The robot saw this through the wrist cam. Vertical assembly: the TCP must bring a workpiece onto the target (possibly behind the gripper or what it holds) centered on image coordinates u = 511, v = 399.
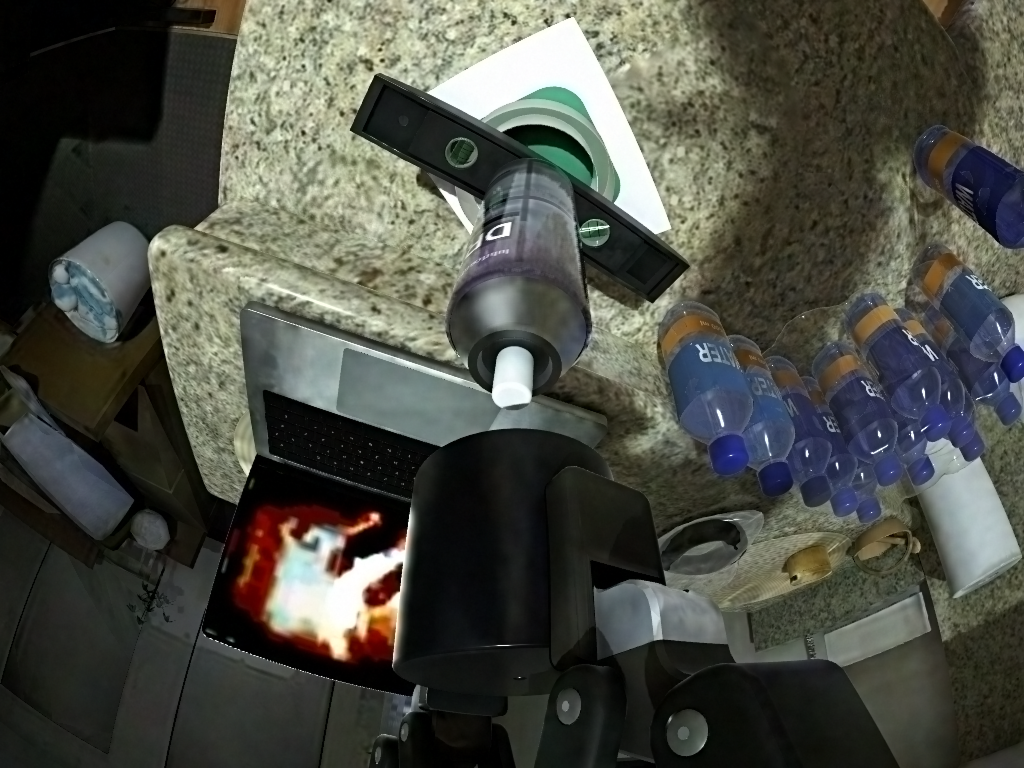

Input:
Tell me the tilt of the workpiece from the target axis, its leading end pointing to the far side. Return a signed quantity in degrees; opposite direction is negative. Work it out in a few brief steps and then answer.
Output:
If it were straight, the workpiece would be seen about 60° from end-on
It's seen about 55° from end-on
Its back end leans 60 - 55 = 5° to the near side, so its leading end points to the far side
Final answer: 5
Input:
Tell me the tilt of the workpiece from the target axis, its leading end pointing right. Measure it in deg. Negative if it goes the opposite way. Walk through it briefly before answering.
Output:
Leading end at (513, 496)
30 mm back along its center line: (517, 605)
If it were straight, that would be at (505, 608)
The difference has a component of 12.1 px right
At about 4.53 px/mm, that's 12.1 / 4.53 = 2.7 mm
Its back end leans asin(2.7 / 30) = 5° that way, so its leading end points left
Final answer: -5
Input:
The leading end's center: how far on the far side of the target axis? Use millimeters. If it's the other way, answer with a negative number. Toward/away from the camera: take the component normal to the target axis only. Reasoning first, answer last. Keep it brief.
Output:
Leading end at (513, 496), target at (511, 399)
Gap along the axis ≈ 30.7 mm
Pushed straight on, it lands at (520, 407)
Its miss has a component of 6.7 px to the far side
Scale that way ≈ 2.24 px/mm
Offset = 6.7 / 2.24 = 3.0 mm
Final answer: 3.0
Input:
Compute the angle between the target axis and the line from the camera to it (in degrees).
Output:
48 deg
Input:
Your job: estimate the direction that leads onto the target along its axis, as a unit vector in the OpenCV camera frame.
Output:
[0.07, -0.71, 0.70]
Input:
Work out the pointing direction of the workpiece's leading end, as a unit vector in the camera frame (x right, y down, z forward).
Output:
[-0.03, -0.65, 0.76]
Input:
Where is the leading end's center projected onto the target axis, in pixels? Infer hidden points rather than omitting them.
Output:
(503, 489)
